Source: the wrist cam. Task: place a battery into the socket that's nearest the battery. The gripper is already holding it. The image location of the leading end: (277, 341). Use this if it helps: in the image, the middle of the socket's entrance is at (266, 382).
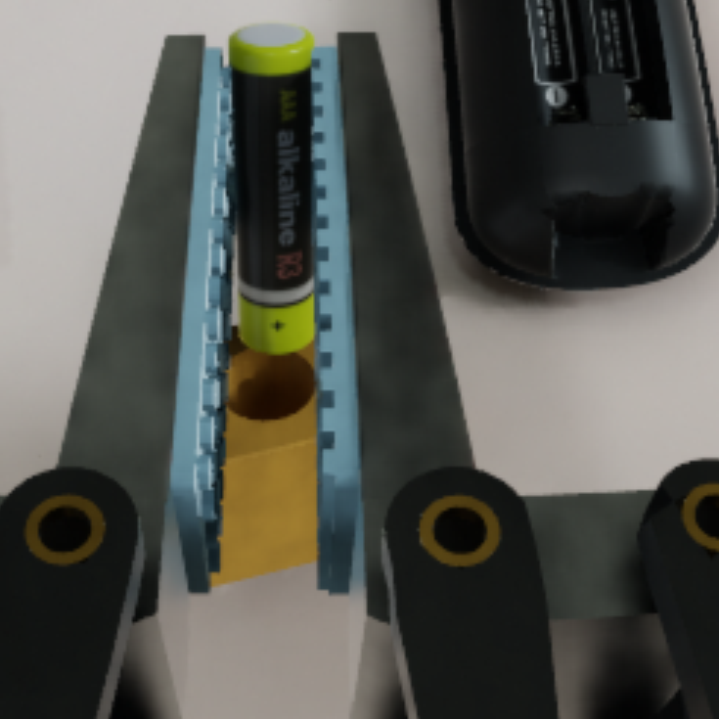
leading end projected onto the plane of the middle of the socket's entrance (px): (277, 346)
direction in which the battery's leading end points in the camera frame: [0.04, 0.87, 0.49]
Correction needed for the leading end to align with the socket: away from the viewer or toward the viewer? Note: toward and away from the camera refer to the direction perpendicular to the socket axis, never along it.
toward
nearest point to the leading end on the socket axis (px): (266, 377)
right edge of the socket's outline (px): (316, 379)
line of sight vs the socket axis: 41°
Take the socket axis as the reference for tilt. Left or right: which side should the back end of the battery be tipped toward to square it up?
Left
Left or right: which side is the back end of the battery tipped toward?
Right
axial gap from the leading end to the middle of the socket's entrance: 1.0 mm
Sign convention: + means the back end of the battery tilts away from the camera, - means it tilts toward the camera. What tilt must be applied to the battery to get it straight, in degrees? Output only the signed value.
-11
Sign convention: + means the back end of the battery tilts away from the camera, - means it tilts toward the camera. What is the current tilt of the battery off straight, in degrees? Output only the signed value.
+11
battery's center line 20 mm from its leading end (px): (275, 213)
